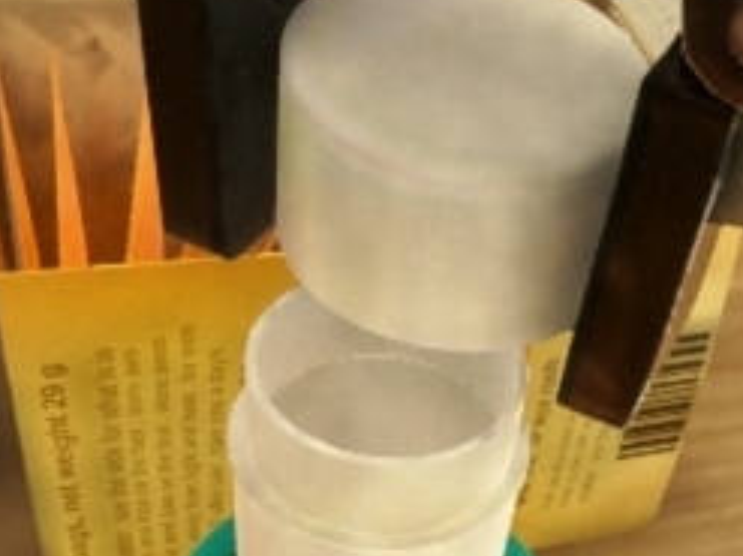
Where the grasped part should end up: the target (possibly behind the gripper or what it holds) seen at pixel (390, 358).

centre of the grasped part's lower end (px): (453, 233)
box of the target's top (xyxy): [244, 267, 527, 460]
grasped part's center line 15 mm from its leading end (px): (469, 103)
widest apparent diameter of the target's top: 284 px
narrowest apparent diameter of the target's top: 193 px
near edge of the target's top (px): (378, 462)
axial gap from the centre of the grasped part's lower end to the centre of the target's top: 20 mm
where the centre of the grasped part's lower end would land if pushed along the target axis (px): (437, 375)
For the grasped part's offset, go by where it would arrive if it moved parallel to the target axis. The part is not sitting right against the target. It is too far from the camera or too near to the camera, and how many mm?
Too near to the camera, by 2 mm.
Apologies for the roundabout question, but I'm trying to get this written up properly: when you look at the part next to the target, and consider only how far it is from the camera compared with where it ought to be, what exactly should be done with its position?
Move it farther from the camera
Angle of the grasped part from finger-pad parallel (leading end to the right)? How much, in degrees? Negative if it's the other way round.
0
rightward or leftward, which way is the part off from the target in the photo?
rightward
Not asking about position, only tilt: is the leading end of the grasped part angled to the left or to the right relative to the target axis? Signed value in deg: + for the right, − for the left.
0
